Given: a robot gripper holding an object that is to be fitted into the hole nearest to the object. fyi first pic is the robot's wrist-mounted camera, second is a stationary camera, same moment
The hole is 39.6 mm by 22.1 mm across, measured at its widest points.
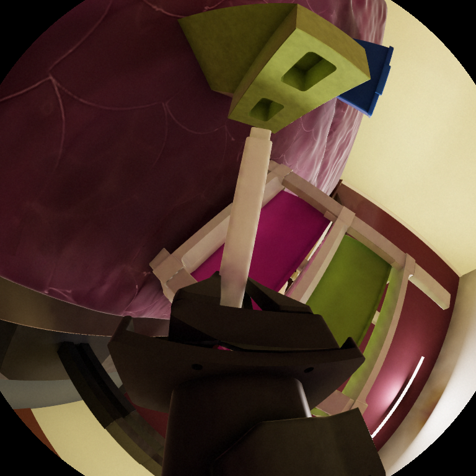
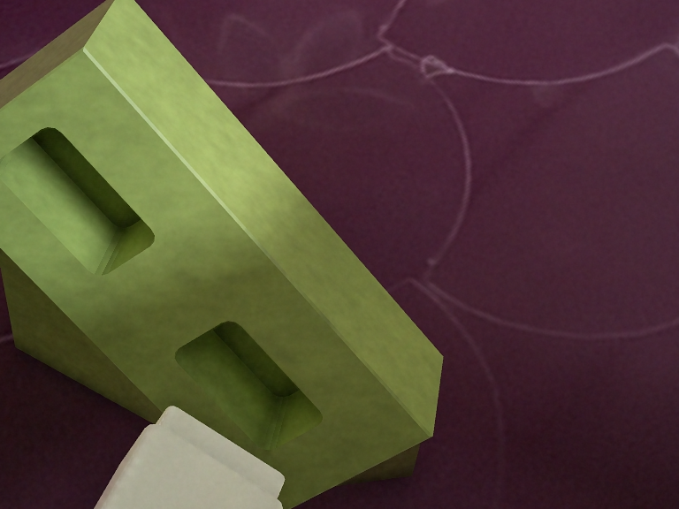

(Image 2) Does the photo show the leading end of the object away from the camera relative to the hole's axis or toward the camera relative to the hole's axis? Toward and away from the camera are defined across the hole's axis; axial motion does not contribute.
toward
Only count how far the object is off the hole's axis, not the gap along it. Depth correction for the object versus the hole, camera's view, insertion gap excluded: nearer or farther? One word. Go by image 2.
farther
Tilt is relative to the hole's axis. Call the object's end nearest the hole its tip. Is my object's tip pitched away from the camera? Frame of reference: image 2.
Yes.
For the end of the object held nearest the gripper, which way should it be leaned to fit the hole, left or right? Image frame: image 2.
right
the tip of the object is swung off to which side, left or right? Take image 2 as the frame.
right
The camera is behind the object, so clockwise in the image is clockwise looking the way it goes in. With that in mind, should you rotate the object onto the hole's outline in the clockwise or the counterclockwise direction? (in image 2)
Rotate it in the clockwise direction.
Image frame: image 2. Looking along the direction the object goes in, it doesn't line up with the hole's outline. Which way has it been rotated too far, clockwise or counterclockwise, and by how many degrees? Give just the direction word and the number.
counterclockwise 21
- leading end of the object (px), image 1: (260, 138)
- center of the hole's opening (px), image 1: (264, 110)
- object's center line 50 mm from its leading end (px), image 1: (250, 191)
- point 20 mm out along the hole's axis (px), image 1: (261, 128)
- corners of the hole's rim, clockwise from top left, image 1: (262, 96), (285, 106), (266, 122), (246, 115)
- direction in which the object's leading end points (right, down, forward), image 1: [0.19, -0.98, 0.00]
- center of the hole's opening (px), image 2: (249, 387)
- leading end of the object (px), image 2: (214, 460)
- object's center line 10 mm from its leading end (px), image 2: (201, 486)
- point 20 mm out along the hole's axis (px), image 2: (234, 436)
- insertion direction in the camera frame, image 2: [0.14, -0.54, 0.83]
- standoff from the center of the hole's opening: 0.0322 m
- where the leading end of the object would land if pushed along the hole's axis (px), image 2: (239, 380)
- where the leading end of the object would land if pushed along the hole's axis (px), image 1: (265, 109)
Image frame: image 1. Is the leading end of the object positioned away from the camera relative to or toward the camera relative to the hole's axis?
toward
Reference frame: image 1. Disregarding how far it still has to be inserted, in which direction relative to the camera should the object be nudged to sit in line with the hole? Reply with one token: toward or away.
away
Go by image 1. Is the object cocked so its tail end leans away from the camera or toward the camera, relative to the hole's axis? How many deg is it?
toward, 6°
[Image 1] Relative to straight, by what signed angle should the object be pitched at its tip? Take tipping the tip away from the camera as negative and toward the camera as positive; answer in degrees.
+6°
